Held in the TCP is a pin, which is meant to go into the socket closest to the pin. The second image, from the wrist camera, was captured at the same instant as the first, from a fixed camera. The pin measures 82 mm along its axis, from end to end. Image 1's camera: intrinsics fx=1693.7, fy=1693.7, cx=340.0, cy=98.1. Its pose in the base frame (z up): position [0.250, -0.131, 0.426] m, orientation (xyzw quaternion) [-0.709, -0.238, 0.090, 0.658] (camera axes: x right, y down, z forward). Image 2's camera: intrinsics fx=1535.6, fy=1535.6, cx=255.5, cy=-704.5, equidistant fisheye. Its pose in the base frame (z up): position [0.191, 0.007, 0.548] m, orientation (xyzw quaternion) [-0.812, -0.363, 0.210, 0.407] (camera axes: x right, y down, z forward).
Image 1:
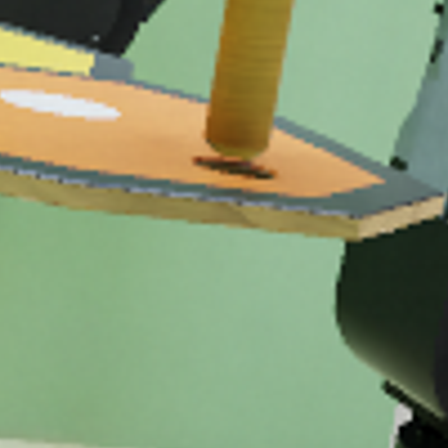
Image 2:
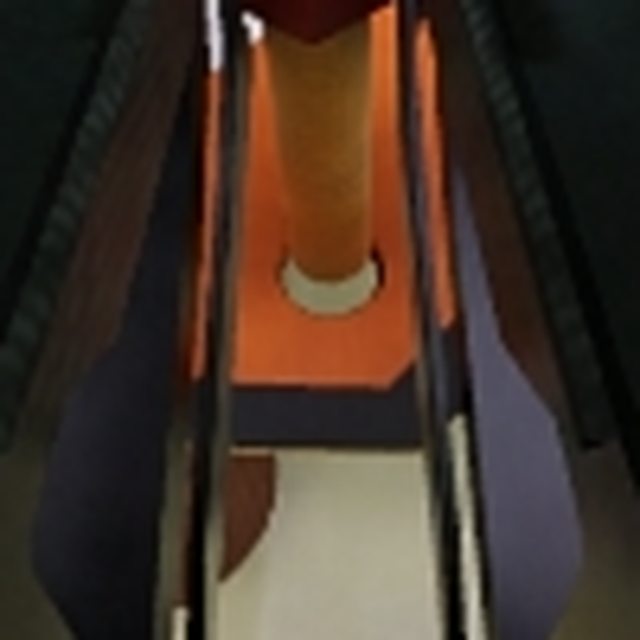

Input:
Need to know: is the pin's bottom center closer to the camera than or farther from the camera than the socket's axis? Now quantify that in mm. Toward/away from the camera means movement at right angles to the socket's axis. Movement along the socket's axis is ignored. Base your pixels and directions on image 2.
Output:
Farther, 1.7 mm
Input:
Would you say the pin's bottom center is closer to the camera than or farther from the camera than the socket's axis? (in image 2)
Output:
Farther
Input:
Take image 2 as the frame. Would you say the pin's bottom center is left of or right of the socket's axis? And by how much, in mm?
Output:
Right, 0.1 mm
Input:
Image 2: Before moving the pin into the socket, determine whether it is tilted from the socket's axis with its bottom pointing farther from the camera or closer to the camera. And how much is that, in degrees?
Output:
0°
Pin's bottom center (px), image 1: (234, 154)
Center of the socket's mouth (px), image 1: (235, 168)
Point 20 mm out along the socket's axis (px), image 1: (265, 1)
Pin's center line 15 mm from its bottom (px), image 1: (255, 30)
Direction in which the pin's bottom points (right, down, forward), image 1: [-0.17, 0.98, 0.12]
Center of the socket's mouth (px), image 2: (329, 271)
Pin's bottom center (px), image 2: (330, 252)
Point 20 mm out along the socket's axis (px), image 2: (328, 205)
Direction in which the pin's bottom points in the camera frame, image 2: [0.06, 0.81, 0.58]
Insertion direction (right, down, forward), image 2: [0.05, 0.81, 0.58]
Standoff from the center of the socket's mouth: 1.3 mm
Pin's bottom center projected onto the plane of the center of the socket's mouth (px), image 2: (330, 256)
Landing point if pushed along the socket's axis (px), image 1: (232, 165)
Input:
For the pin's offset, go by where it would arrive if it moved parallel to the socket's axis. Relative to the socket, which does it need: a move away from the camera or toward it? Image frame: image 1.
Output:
toward
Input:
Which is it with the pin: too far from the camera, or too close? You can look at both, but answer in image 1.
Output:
Too far from the camera, 1.6 mm.
